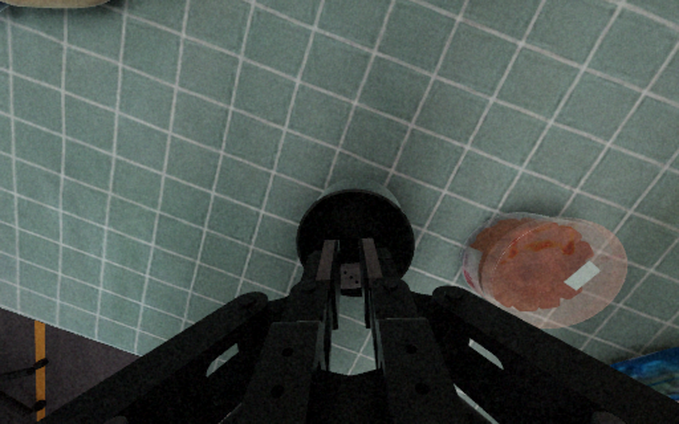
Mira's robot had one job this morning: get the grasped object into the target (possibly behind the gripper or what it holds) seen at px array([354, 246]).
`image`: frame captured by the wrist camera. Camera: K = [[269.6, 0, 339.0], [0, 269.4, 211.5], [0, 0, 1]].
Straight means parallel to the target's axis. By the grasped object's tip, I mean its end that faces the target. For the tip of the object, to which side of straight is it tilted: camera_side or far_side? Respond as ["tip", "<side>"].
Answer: ["tip", "far_side"]
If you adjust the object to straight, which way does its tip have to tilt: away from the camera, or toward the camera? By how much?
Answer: Toward the camera, 23.6 degrees
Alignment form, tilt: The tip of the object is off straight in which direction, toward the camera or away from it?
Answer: The tip is off straight by 23.6° away from the camera.
